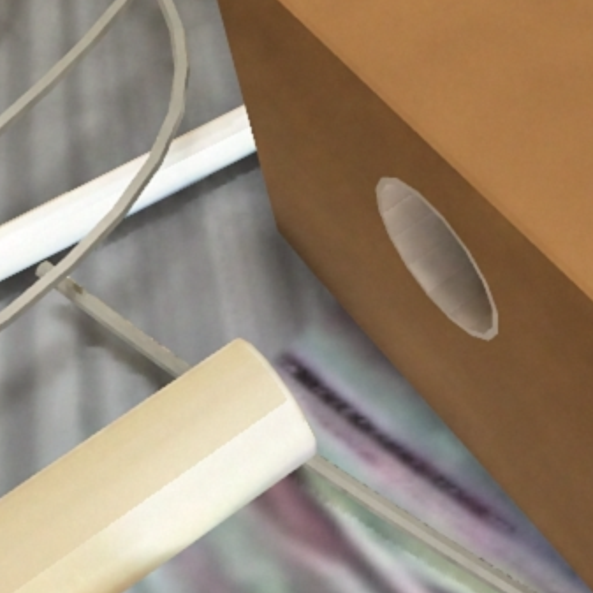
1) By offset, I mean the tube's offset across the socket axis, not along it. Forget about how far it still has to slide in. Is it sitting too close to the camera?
Yes
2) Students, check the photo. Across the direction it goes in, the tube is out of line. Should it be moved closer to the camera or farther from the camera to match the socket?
Farther
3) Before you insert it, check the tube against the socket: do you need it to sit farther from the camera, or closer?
Farther
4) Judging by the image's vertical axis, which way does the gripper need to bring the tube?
Up
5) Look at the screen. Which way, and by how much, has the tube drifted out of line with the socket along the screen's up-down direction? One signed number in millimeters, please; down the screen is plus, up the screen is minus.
+2.5 mm
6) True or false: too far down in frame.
True
